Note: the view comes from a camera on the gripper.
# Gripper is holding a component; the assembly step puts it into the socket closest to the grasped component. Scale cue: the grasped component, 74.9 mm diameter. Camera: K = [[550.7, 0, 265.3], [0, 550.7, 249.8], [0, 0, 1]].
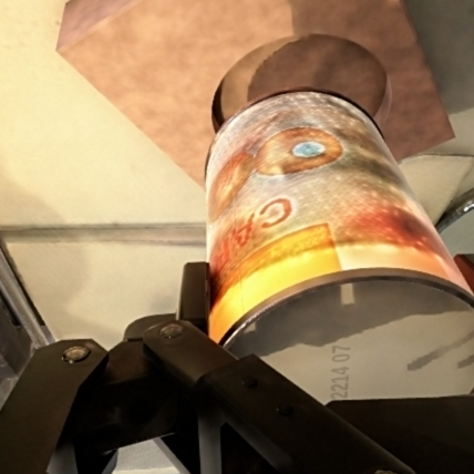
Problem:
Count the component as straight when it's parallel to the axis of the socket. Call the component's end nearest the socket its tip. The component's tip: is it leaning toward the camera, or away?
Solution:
away

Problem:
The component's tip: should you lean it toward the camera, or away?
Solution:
toward

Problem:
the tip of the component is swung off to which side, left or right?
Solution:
left

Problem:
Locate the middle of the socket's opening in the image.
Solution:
[301, 113]

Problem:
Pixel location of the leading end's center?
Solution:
[296, 175]

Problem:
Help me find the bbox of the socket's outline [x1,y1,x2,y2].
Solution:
[211, 33, 391, 174]

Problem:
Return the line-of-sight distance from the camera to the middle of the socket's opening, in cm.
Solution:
25.2 cm

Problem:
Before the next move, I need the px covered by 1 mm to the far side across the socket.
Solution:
1.7

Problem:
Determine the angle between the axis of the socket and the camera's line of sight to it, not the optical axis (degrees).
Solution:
42°

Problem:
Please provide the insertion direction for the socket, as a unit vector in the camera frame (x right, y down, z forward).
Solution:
[-0.08, -0.82, 0.56]

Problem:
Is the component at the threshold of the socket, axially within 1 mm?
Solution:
no

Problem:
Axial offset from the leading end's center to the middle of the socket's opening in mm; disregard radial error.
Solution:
35.4 mm

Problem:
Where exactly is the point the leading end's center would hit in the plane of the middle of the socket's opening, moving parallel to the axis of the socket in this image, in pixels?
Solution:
[287, 116]

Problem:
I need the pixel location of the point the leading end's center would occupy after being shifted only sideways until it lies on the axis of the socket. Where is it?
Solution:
[312, 173]

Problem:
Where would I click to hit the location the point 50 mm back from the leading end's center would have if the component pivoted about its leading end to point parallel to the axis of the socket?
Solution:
[312, 280]
